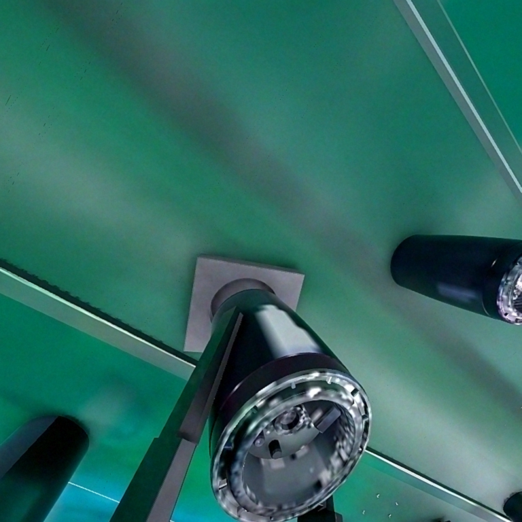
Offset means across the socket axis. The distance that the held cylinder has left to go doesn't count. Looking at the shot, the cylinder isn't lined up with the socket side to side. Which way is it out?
Right
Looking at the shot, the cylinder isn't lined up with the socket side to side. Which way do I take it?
Left
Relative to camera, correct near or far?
Near
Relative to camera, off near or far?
Far
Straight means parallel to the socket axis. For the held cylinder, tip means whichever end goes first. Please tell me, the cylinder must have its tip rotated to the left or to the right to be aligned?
To the right.
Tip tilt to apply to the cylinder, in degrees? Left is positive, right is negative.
-6°
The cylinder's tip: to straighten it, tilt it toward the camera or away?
Toward, by 2°.
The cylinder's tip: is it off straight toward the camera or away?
Away, by 2°.
